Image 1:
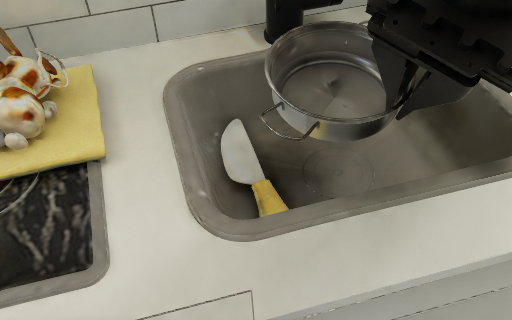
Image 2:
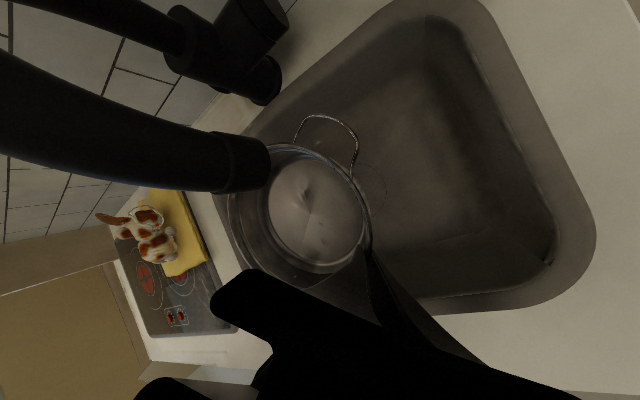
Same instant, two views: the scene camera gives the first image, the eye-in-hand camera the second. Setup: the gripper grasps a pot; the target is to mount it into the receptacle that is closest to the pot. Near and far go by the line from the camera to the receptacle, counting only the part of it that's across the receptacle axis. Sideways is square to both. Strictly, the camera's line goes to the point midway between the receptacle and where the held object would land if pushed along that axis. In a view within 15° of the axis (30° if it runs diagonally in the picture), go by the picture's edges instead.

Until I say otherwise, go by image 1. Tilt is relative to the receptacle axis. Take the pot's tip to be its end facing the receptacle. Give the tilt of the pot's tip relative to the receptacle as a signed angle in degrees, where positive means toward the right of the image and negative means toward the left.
-3.1°

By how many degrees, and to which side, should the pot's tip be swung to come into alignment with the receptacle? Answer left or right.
3.1 degrees, right

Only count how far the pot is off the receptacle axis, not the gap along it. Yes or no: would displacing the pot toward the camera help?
No

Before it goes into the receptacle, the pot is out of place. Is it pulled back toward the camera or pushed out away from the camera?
Pulled back

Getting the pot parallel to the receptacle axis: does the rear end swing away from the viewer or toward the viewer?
Away

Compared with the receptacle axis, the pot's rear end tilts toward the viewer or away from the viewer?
Toward

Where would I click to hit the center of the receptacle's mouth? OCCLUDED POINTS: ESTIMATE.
[340, 105]

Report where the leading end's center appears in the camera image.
[334, 99]

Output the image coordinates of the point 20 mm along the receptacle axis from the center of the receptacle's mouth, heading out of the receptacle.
[342, 82]

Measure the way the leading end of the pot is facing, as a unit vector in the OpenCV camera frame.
[0.00, 0.63, 0.78]

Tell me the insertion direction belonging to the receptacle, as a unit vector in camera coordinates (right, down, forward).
[0.04, 0.70, 0.71]

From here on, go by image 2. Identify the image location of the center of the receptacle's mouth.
[322, 205]

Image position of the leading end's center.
[311, 213]

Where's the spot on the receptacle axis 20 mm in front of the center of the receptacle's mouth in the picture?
[308, 211]

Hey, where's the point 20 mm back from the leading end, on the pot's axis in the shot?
[296, 223]

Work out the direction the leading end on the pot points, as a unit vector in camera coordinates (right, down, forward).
[0.42, -0.25, 0.87]

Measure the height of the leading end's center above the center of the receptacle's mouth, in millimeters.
9.0

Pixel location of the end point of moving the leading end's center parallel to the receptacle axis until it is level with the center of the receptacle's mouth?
[317, 211]

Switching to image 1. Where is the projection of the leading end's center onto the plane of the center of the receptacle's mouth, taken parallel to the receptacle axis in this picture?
[333, 108]

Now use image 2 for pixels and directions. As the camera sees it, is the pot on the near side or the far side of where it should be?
the far side

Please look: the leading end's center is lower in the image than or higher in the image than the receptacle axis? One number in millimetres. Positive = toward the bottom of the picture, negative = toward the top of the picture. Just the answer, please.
+2.3

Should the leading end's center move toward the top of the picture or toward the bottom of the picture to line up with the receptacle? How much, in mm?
2.3 mm up
